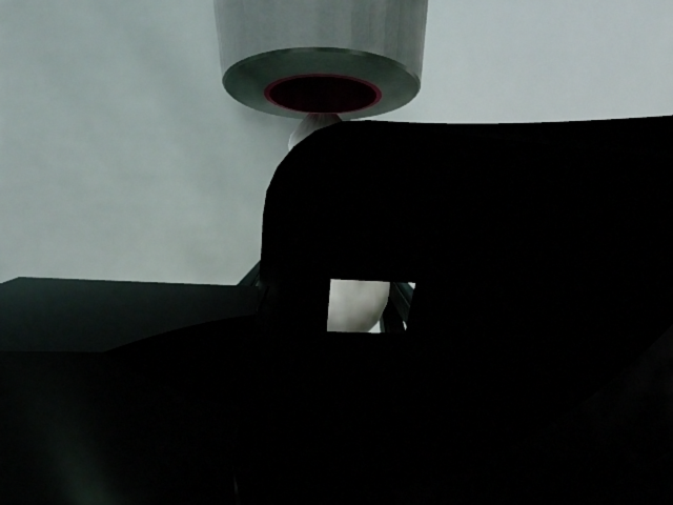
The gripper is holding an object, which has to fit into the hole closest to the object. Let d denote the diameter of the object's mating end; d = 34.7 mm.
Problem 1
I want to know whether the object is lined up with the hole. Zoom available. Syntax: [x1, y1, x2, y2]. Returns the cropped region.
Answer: [230, 0, 450, 220]
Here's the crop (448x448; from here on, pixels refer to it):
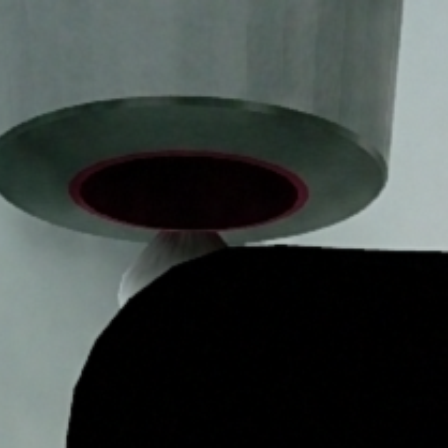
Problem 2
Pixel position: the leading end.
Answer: (188, 231)
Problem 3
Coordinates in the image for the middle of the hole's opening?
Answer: (190, 200)
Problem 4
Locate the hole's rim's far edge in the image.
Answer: (190, 230)
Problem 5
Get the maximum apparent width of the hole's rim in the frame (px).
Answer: 219
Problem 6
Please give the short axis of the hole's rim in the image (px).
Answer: 74
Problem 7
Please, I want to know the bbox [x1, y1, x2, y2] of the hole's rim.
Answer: [79, 156, 298, 230]
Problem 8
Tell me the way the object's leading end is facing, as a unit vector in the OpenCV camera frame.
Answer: [0.01, -0.86, -0.51]
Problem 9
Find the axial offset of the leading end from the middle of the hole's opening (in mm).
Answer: 3.6
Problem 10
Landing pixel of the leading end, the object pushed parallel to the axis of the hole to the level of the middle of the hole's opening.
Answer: (188, 207)
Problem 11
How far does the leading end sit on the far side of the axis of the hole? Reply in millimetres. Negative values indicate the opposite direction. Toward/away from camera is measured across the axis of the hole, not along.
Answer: 3.8
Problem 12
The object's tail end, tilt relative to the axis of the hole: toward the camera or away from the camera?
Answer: Away
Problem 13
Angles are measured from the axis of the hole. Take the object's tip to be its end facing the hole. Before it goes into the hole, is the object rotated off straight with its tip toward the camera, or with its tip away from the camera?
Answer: It's rotated with its tip toward the camera.
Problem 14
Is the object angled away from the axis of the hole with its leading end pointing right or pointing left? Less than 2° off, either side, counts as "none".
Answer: none
